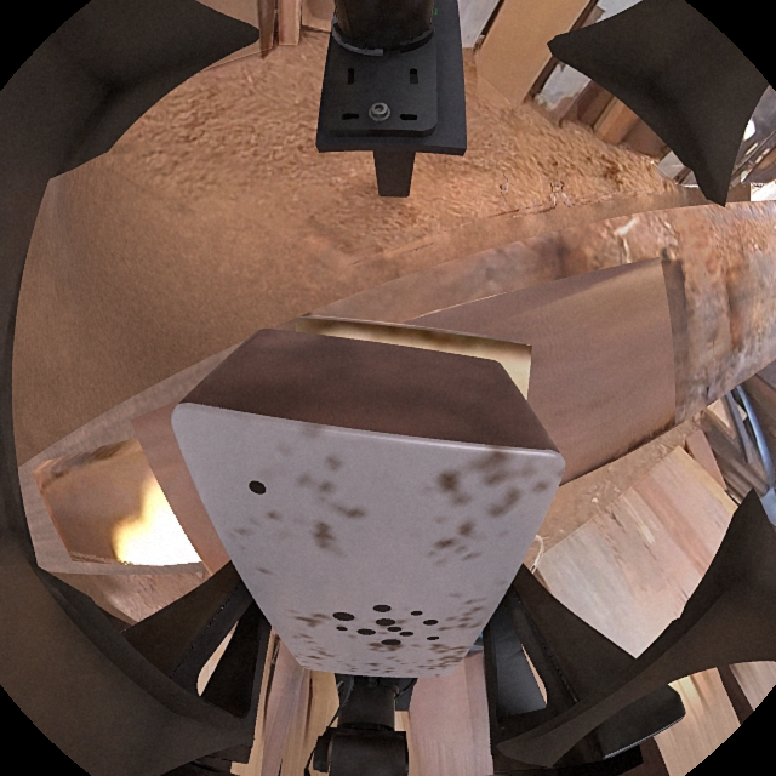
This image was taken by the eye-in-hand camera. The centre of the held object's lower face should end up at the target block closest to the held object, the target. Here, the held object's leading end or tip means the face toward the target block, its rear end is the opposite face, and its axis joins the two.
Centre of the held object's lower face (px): x=378, y=523
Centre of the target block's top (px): x=411, y=480
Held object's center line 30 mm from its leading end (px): x=374, y=604
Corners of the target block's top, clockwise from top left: x=294, y=320, x=533, y=325, x=491, y=582, x=317, y=583
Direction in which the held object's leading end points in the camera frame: [0.02, -0.46, 0.89]
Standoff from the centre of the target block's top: 43.1 mm
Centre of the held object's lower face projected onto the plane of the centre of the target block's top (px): x=382, y=464

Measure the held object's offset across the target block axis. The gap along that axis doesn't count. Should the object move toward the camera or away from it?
away

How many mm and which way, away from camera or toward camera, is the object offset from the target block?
8.6 mm toward the camera.

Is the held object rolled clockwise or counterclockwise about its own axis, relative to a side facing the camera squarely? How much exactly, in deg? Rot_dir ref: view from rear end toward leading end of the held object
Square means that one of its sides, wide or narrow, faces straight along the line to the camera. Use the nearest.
Counterclockwise, 1.9°

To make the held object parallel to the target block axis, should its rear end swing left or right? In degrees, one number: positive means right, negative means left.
0.5

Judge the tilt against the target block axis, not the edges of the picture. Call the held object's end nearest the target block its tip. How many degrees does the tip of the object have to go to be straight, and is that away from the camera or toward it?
13.4°, away from the camera

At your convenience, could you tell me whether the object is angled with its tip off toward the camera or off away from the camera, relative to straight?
Toward

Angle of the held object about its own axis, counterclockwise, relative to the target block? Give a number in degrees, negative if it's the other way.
-0.6
